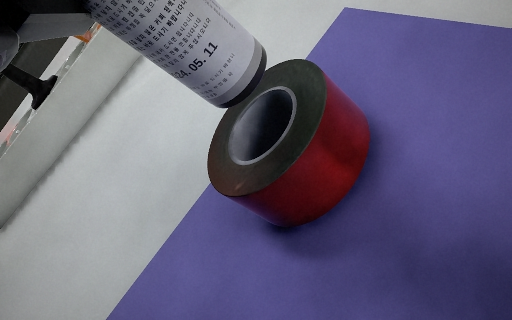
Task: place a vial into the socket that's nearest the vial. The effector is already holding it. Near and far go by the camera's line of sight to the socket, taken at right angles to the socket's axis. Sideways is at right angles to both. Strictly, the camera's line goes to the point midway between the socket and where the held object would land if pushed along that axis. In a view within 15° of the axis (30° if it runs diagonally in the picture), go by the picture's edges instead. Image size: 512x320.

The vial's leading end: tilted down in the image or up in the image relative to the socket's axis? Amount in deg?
0.8° up

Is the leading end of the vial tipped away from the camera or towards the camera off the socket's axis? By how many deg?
5.3° away

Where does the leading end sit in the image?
(239, 77)

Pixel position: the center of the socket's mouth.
(260, 124)

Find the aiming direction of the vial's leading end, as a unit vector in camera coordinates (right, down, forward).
[0.64, 0.43, 0.64]

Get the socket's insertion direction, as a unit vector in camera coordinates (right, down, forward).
[0.67, 0.48, 0.57]

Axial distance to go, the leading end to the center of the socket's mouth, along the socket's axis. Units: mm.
14.6 mm

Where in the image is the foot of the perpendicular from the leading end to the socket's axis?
(228, 99)

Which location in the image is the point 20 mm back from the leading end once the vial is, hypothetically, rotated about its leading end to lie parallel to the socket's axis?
(191, 36)

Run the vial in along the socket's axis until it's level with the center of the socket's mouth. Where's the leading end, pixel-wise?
(270, 103)
